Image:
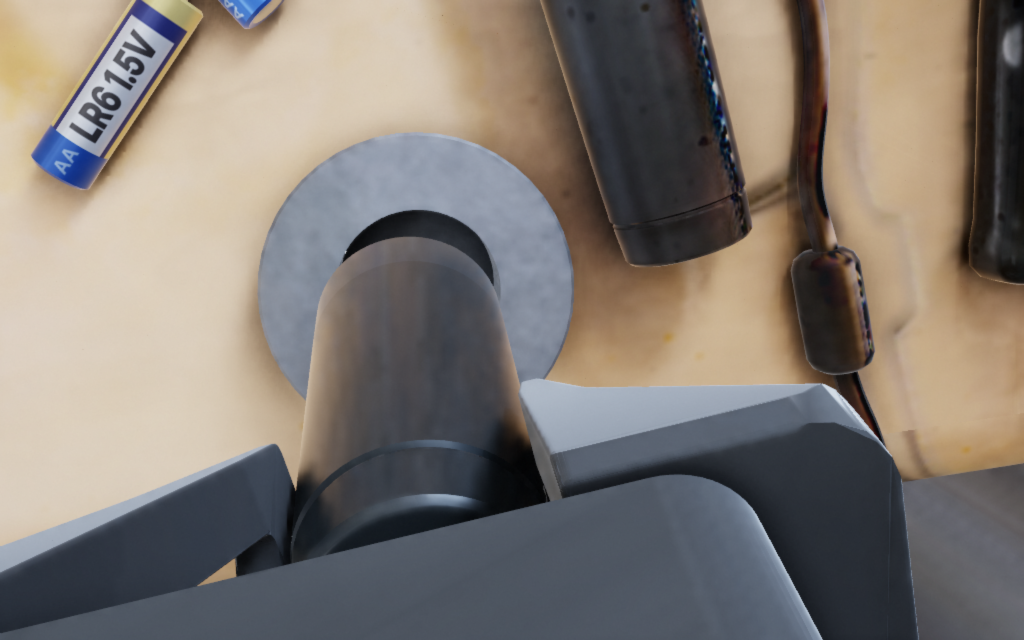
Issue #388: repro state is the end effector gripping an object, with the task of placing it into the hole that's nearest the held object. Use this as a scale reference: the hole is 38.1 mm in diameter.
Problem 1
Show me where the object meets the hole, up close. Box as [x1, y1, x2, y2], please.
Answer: [110, 90, 660, 640]
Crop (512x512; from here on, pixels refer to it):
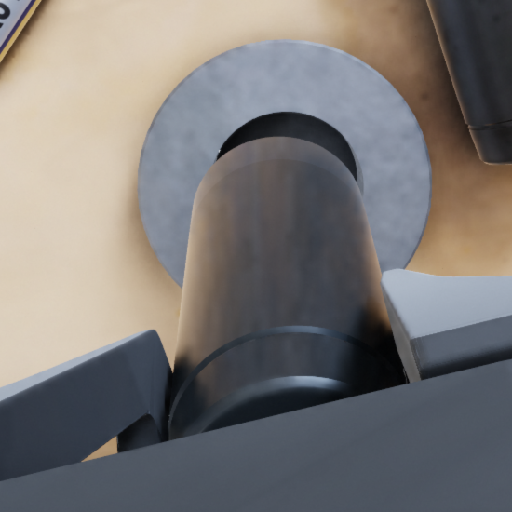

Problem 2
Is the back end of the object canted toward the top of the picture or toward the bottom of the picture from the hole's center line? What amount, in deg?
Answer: Down, 13°

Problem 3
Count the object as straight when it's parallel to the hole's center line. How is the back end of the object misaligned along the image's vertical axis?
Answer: Tilted down

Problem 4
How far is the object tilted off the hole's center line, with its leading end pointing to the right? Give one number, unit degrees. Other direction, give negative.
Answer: -1

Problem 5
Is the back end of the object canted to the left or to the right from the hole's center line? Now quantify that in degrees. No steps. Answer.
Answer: Right, 1°
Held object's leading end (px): (278, 216)
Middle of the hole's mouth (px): (287, 188)
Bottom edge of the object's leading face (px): (279, 292)
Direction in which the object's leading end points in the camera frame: [-0.12, -0.39, 0.92]
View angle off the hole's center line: 8°
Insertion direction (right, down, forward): [-0.10, -0.16, 0.98]
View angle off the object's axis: 23°

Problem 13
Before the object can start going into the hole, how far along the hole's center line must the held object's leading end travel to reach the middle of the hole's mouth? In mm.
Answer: Unclear when looking along the axis: roughly 21 to 46 mm. A look from the side would settle it.
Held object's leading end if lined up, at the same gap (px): (290, 214)
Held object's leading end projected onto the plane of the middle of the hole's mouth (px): (277, 190)
